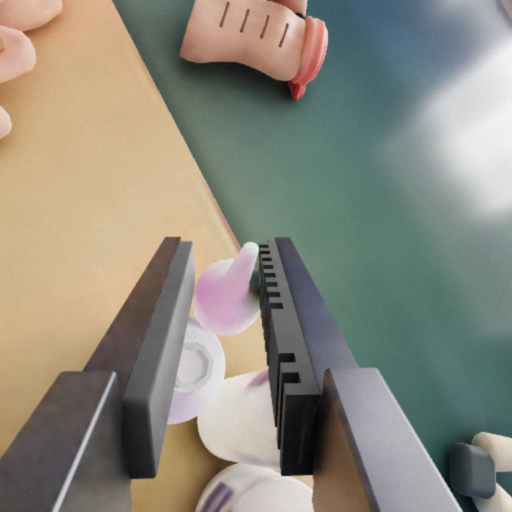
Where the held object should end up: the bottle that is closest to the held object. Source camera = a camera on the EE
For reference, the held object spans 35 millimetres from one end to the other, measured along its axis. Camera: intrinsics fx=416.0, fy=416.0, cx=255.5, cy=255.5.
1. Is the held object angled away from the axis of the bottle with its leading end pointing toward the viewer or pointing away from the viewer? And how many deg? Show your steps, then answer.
Leading end at (225, 303)
30 mm back along its center line: (244, 258)
If it were straight, that would be at (276, 276)
The difference has a component of 22.4 px toward the viewer
At about 4.88 px/mm, that's 22.4 / 4.88 = 4.6 mm
Its rear end leans asin(4.6 / 30) = 9° that way, so its leading end points away from the viewer
So: 9° away

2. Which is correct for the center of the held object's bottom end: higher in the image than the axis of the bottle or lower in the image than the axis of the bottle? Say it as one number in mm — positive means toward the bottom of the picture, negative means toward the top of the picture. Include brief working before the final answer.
Leading end at (225, 303), bottle at (191, 365)
Gap along the axis ≈ 15.4 mm
Pushed straight on, it lands at (208, 312)
Its miss has a component of 45.5 px toward the top of the picture
Scale that way ≈ 3.68 px/mm
Offset = 45.5 / 3.68 = 12.4 mm
So: -12.4

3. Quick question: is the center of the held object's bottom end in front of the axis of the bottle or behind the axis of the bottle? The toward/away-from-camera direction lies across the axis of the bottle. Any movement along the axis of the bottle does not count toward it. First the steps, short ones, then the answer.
Leading end at (225, 303), bottle at (191, 365)
Gap along the axis ≈ 15.4 mm
Pushed straight on, it lands at (208, 312)
Its miss has a component of 31.5 px away from the viewer
Scale that way ≈ 3.56 px/mm
Offset = 31.5 / 3.56 = 8.8 mm
So: behind

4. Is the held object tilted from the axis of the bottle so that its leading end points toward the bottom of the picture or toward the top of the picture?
down

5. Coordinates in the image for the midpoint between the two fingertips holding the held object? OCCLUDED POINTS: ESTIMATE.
(228, 263)

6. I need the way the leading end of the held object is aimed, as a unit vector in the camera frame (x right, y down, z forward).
[-0.18, 0.38, 0.91]
